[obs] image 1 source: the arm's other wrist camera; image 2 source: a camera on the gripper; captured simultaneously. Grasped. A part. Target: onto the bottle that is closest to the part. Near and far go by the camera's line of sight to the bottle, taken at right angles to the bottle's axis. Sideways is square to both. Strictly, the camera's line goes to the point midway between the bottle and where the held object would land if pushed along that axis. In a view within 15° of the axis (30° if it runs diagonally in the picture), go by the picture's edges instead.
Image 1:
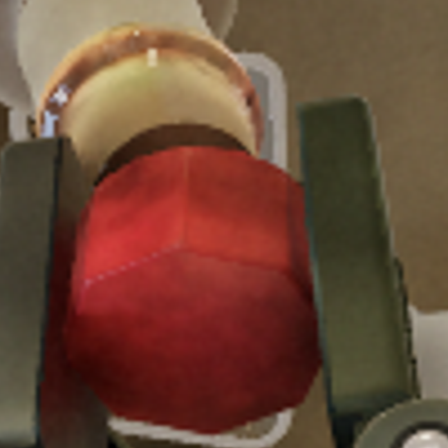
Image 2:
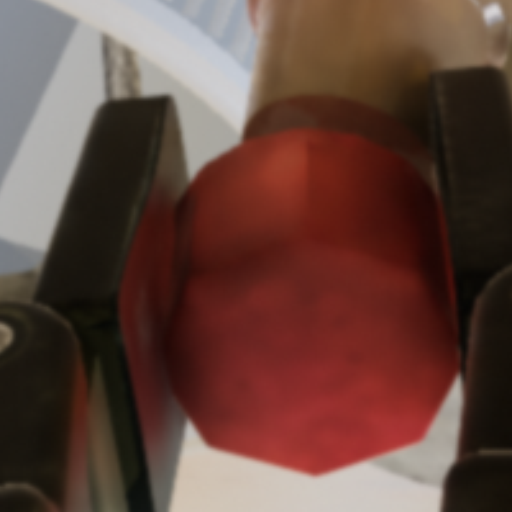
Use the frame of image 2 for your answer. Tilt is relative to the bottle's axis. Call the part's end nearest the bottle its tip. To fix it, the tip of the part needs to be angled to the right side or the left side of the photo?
It needs to be angled to the right side.
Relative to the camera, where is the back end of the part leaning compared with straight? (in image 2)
Toward the camera
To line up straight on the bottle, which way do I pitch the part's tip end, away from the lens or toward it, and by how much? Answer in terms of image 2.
Toward the lens, 16°
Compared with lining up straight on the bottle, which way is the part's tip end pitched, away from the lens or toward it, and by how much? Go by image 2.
Away from the lens, 16°
